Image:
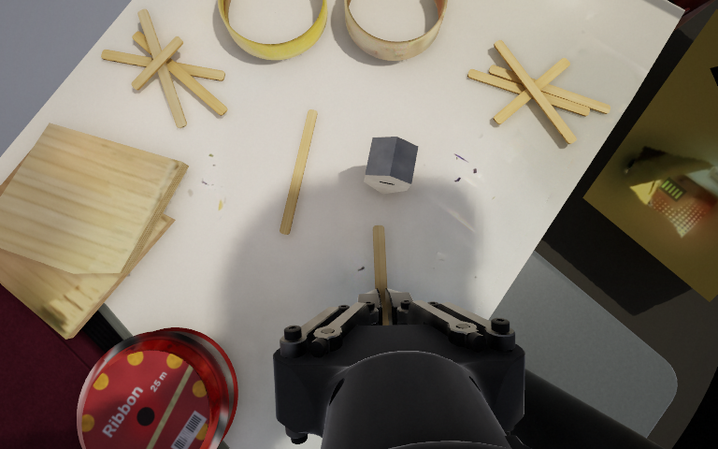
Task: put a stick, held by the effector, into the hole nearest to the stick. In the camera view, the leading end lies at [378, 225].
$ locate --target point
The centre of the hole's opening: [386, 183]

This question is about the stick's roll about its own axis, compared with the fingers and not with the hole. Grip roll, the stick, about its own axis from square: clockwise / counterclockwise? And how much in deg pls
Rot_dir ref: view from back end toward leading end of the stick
Can't tell exactly from this view: probably between 12 deg clockwise and 28 deg counterclockwise. A closer look or another angle would help.

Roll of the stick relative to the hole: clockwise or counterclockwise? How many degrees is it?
Unclear from this view: probably between 4 deg clockwise and 36 deg counterclockwise. A closer look or another angle would help.

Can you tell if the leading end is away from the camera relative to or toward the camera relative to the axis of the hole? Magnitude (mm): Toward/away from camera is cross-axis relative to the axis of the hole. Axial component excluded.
Can't tell exactly from this view: somewhere between 12 mm toward and 0 mm. A closer look or another angle would help.
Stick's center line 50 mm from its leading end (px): [381, 295]
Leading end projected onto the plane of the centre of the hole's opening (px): [386, 182]
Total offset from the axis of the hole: 3 mm
